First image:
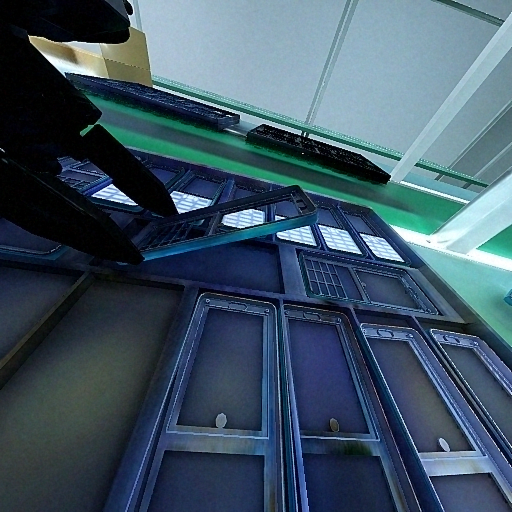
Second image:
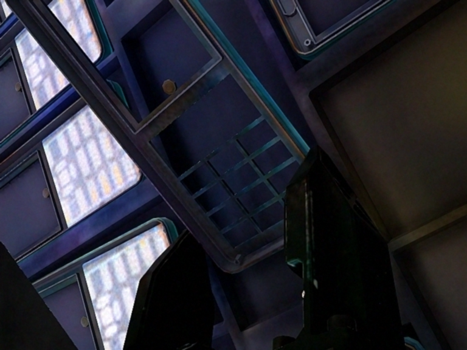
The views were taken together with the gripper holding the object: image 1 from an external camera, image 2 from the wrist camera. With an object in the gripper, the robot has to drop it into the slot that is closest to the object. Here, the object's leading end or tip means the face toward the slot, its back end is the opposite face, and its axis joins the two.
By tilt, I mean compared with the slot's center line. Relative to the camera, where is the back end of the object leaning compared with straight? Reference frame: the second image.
Toward the camera
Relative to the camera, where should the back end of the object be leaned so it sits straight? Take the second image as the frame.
Away from the camera
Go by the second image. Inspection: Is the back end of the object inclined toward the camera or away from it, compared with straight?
The back end is inclined 16° toward the camera.
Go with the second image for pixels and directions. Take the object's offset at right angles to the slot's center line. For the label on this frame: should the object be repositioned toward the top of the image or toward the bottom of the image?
Bottom
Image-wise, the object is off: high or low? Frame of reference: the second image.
High
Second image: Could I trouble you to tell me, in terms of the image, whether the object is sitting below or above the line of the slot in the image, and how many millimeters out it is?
Above, 9 mm
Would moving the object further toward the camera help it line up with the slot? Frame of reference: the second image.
Yes
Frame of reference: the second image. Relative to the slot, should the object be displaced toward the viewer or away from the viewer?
Toward the viewer
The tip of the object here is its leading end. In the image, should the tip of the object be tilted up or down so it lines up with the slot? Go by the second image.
down
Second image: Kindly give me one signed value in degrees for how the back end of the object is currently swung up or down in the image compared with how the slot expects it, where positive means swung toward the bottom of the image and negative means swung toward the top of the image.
+23°
